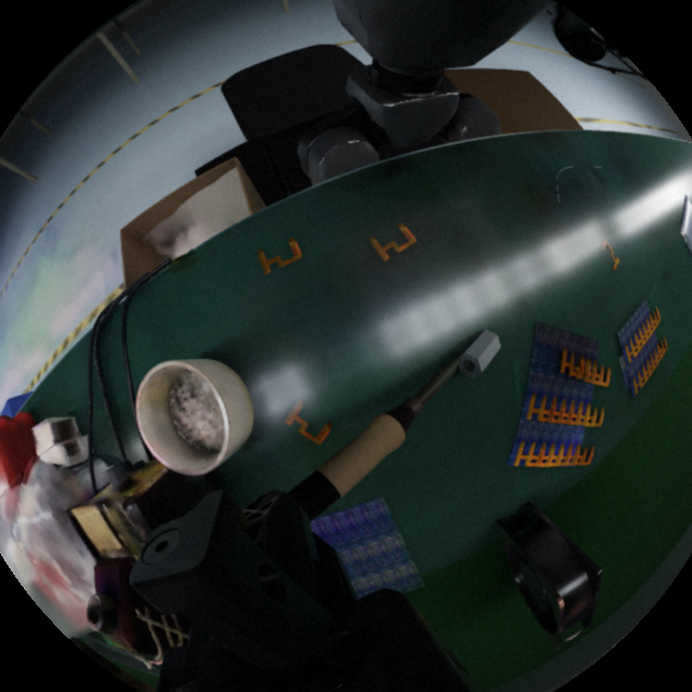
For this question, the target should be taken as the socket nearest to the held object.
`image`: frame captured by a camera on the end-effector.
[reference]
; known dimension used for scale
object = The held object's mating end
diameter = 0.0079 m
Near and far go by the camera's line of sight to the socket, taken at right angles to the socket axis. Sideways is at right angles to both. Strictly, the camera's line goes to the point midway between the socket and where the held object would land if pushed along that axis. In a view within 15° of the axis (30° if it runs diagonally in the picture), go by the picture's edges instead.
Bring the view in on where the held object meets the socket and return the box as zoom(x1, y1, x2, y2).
zoom(410, 300, 520, 410)
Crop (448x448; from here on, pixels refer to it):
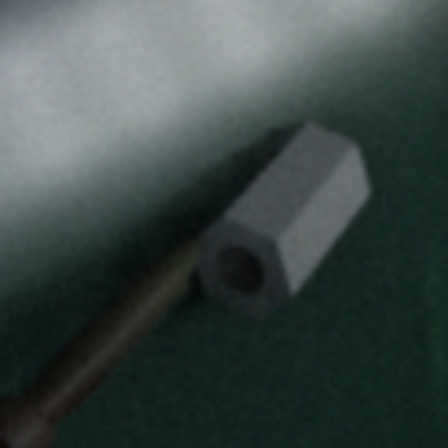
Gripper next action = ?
Tilt the held object's back end 3° away from the camera, pivoting on its leading end. Move the held object 8.5 mm down in the image. Then guide it straight in.
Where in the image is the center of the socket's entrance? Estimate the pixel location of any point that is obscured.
[240, 269]
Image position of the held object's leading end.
[201, 239]
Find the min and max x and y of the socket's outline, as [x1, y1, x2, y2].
[216, 245, 264, 293]
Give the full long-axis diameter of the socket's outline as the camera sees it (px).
55 px
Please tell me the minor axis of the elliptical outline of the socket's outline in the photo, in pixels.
41 px
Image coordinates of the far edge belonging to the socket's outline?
[226, 284]
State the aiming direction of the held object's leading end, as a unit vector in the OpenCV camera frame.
[0.71, -0.44, 0.56]
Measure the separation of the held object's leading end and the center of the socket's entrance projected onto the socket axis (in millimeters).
1.4 mm
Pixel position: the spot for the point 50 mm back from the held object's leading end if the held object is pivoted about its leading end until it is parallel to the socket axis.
[32, 408]
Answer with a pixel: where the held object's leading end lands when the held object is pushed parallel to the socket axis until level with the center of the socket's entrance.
[205, 235]
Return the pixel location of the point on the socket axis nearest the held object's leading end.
[236, 273]
